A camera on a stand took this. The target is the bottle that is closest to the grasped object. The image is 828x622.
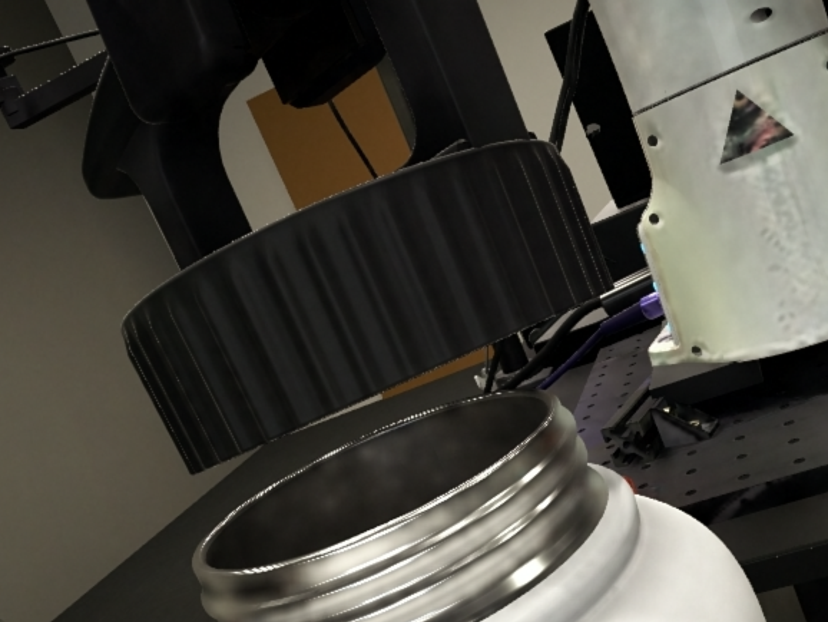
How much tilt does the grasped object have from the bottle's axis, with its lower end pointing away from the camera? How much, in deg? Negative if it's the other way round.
-9
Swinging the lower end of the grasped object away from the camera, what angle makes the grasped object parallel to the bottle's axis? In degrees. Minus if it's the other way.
9
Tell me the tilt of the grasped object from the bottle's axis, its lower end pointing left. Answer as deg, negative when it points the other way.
0
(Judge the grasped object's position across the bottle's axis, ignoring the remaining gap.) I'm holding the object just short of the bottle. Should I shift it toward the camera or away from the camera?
I should shift it toward the camera.
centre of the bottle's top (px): (376, 468)
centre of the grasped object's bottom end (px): (408, 380)
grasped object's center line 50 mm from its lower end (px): (268, 70)
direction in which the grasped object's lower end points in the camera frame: [0.40, 0.91, 0.08]
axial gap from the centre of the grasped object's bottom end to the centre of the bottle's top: 9.2 mm
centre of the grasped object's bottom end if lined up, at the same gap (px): (350, 412)
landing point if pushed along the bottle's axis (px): (431, 434)
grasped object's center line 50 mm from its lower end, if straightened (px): (264, 54)
